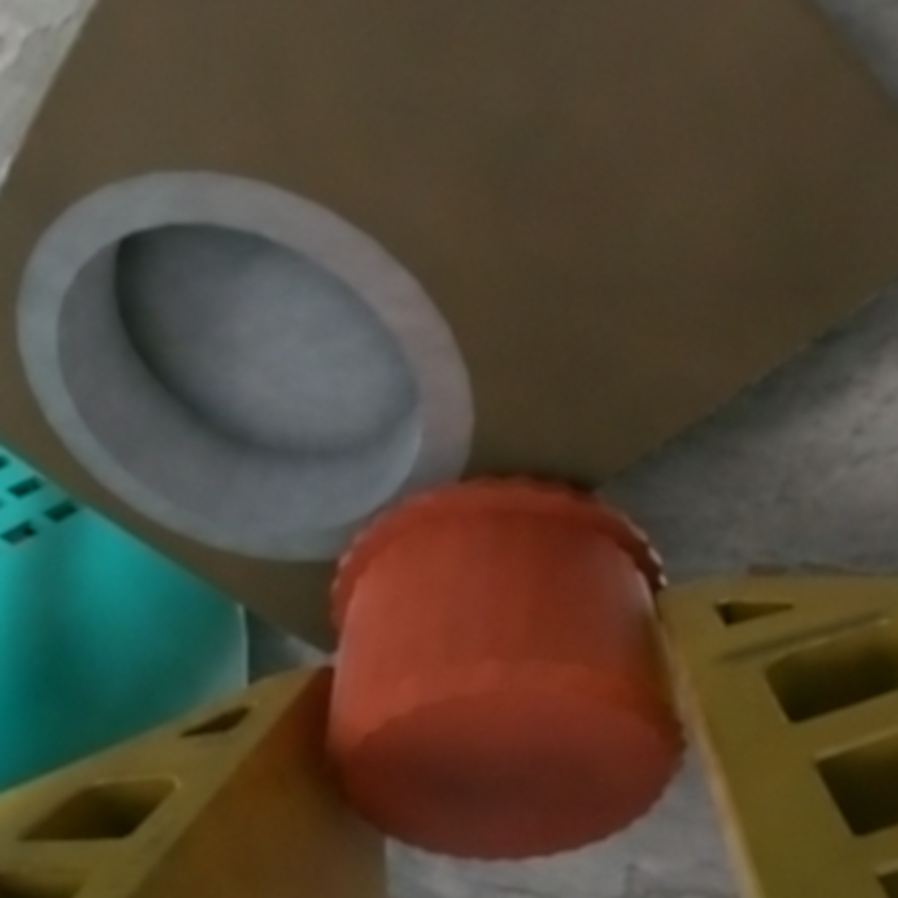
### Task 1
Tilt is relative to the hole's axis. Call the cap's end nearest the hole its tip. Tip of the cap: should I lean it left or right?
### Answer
Right.
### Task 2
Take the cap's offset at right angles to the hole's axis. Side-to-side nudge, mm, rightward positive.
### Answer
-29.9 mm
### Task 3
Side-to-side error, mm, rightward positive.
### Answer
29.9 mm
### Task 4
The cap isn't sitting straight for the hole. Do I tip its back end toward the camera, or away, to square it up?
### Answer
Away
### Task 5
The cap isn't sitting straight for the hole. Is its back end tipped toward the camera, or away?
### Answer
Toward
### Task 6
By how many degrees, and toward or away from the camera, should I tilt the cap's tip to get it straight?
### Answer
9.6 degrees, toward the camera.
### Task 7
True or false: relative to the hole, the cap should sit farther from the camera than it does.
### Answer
False
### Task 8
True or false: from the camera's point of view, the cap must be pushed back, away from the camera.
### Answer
False
